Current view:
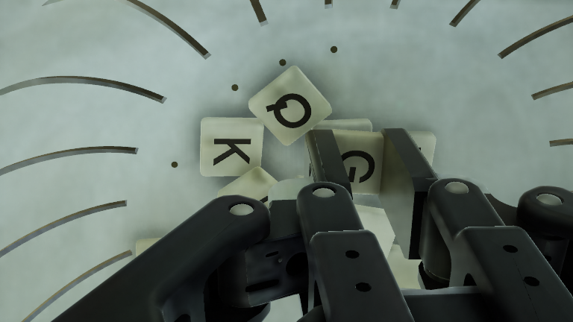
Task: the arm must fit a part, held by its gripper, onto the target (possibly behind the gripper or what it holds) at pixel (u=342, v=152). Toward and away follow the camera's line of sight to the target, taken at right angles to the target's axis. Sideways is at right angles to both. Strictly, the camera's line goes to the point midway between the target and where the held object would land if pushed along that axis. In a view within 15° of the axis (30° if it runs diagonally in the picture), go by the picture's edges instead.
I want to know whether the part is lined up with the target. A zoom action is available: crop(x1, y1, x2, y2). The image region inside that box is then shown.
crop(260, 60, 410, 210)
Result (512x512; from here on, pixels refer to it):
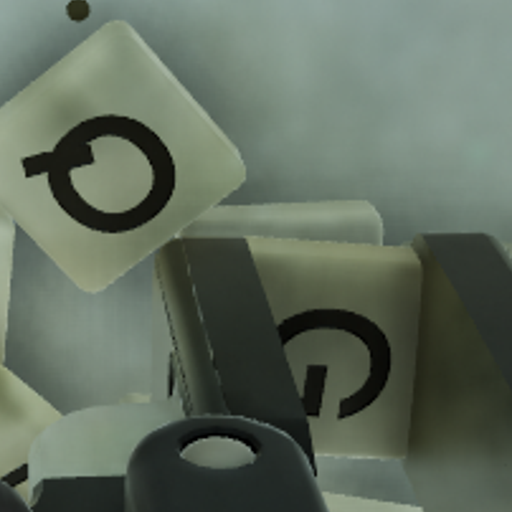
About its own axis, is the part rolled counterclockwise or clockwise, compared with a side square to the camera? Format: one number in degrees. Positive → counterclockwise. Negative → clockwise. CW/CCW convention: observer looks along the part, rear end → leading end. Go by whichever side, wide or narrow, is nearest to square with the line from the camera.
-28
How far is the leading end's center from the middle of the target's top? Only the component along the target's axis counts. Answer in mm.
10 mm
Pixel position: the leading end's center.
x=316, y=338
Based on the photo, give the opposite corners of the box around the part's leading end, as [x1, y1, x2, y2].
[196, 231, 440, 439]
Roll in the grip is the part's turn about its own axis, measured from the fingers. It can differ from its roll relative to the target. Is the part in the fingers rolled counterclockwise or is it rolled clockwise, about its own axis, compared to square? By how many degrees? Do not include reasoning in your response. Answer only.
5° clockwise
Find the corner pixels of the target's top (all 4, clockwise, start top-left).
x=179, y=224, x=387, y=215, x=377, y=401, x=178, y=411
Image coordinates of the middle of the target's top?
x=281, y=315
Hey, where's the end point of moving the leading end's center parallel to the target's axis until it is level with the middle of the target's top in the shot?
x=295, y=290
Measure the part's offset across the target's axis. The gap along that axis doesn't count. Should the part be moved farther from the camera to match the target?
Yes
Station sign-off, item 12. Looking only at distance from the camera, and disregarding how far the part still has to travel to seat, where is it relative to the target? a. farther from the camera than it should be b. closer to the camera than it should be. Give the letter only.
b
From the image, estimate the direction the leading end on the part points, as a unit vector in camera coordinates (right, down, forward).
[-0.07, -0.44, 0.90]
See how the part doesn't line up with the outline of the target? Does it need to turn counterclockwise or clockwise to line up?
counterclockwise
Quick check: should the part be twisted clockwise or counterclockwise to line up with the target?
counterclockwise
